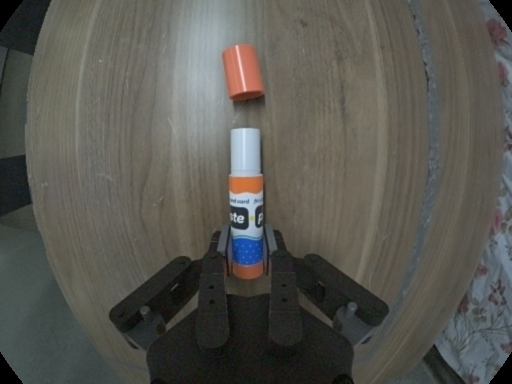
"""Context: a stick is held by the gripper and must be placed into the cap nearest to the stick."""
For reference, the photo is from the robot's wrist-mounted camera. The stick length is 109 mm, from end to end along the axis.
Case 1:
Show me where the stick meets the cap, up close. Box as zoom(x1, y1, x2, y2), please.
zoom(130, 40, 340, 250)
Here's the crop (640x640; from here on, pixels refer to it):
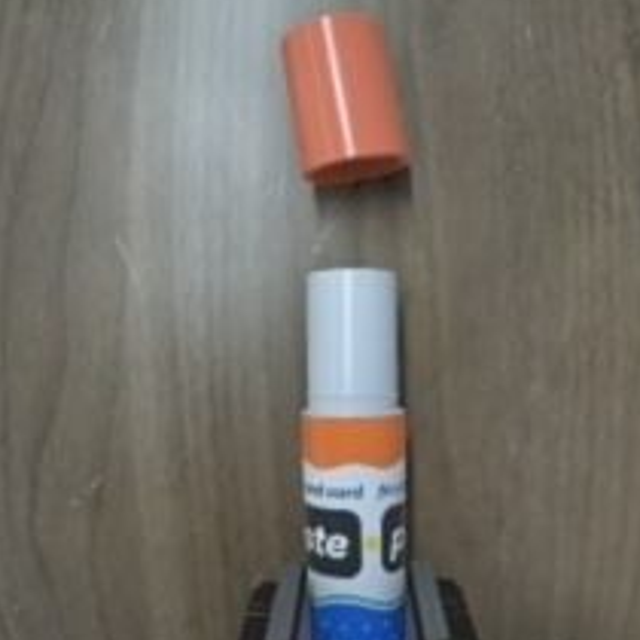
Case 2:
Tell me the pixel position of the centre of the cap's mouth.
(355, 169)
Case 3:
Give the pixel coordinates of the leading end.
(351, 274)
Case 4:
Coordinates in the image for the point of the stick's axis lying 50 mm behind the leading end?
(354, 488)
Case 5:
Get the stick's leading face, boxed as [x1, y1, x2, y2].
[307, 268, 396, 280]
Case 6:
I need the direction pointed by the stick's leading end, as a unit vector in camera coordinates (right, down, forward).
[-0.01, -0.99, -0.17]
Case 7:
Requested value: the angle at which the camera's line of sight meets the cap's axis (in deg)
77°
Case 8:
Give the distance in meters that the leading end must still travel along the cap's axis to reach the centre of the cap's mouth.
0.0245 m
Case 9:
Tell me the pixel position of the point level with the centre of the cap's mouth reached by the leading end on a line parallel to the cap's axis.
(333, 173)
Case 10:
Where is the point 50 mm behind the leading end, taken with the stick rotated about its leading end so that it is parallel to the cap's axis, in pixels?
(388, 481)
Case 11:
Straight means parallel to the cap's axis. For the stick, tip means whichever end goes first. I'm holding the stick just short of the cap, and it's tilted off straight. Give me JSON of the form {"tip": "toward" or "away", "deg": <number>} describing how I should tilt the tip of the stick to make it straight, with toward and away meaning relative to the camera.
{"tip": "toward", "deg": 4}
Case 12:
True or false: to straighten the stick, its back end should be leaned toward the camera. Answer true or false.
false
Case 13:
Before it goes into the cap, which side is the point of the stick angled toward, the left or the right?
It's angled toward the right.
